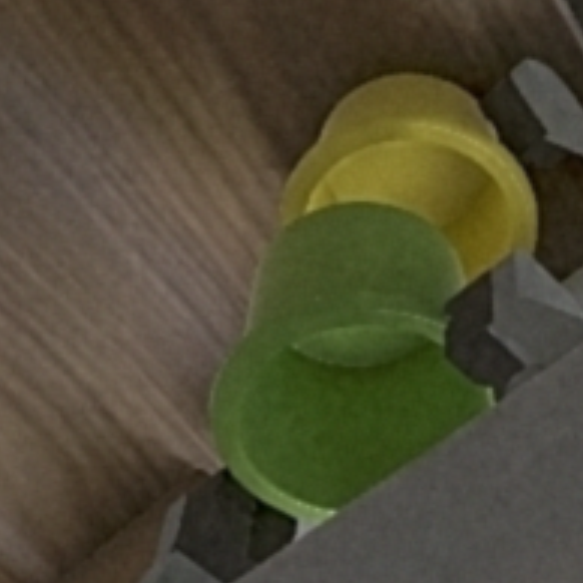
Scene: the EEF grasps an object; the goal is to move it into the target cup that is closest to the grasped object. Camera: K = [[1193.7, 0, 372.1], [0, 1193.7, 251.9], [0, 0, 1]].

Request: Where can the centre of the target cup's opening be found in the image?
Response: (408,234)
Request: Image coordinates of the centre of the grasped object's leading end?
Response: (359,287)
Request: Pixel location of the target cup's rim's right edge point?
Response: (513,237)
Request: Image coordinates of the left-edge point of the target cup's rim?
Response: (302,230)
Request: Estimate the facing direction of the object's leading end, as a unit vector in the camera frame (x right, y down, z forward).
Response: [-0.03, -0.58, 0.81]
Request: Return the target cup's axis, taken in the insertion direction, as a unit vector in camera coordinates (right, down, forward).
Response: [0.03, -0.53, 0.85]
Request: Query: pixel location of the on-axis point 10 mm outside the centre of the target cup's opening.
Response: (407,259)
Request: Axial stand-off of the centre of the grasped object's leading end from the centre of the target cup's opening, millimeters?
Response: 29 mm
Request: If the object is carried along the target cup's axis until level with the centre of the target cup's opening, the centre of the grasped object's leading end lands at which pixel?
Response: (364,210)
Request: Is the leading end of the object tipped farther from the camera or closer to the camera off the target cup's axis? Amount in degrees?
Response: 3° closer
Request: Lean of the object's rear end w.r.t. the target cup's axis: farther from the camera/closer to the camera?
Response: Farther
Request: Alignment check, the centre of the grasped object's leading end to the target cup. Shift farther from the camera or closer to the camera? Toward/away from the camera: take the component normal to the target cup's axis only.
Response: Farther
